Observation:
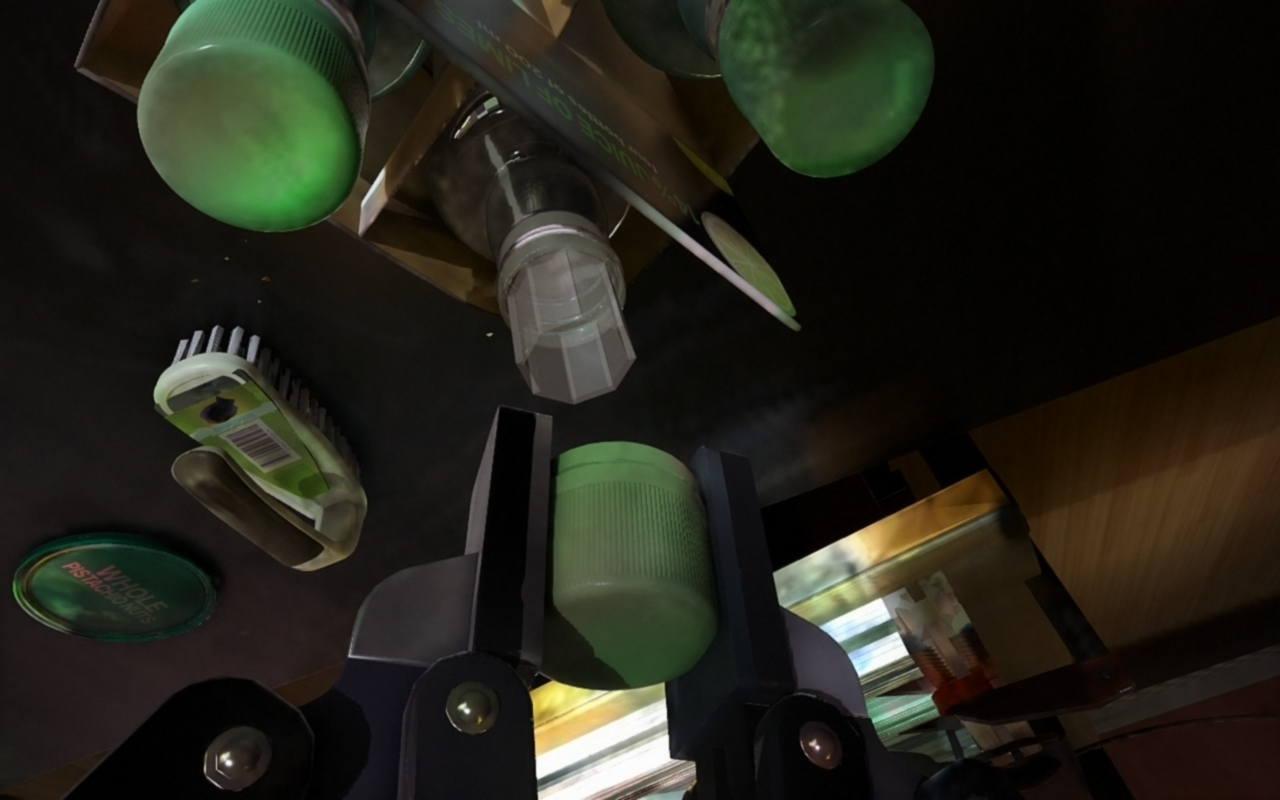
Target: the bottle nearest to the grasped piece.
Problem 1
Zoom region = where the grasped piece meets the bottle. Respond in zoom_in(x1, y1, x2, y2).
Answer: zoom_in(290, 220, 800, 730)
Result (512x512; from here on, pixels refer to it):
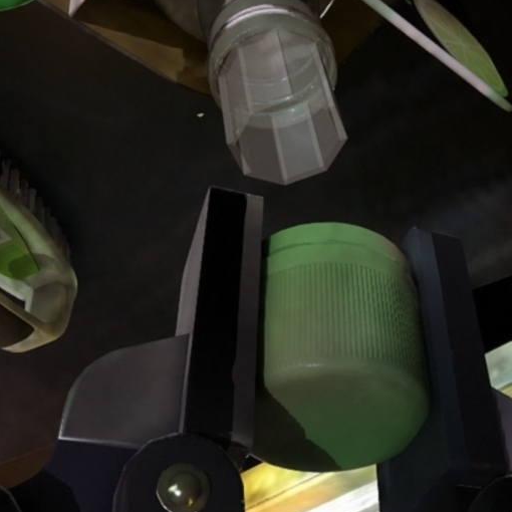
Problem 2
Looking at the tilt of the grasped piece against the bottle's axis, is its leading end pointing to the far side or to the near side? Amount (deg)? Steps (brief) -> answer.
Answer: If it were straight, the grasped piece would be seen about 52° from end-on
It's seen about 50° from end-on
Its back end leans 52 - 50 = 2° to the near side, so its leading end points to the far side
So: 2° to the far side
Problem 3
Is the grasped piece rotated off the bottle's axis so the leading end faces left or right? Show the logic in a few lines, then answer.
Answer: Leading end at x=323, y=282
20 mm back along its center line: x=329, y=406
If it were straight, that would be at x=351, y=406
The difference has a component of 21.7 px left
At about 8.05 px/mm, that's 21.7 / 8.05 = 2.7 mm
Its back end leans asin(2.7 / 20) = 8° that way, so its leading end points right
So: Right
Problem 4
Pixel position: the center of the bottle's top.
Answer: x=288, y=141
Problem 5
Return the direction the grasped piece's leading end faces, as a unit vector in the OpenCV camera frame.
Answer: [-0.06, -0.67, 0.74]
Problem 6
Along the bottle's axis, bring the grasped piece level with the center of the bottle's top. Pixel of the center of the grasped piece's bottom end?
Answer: x=291, y=141
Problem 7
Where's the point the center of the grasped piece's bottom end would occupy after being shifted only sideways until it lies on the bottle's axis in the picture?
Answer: x=319, y=282
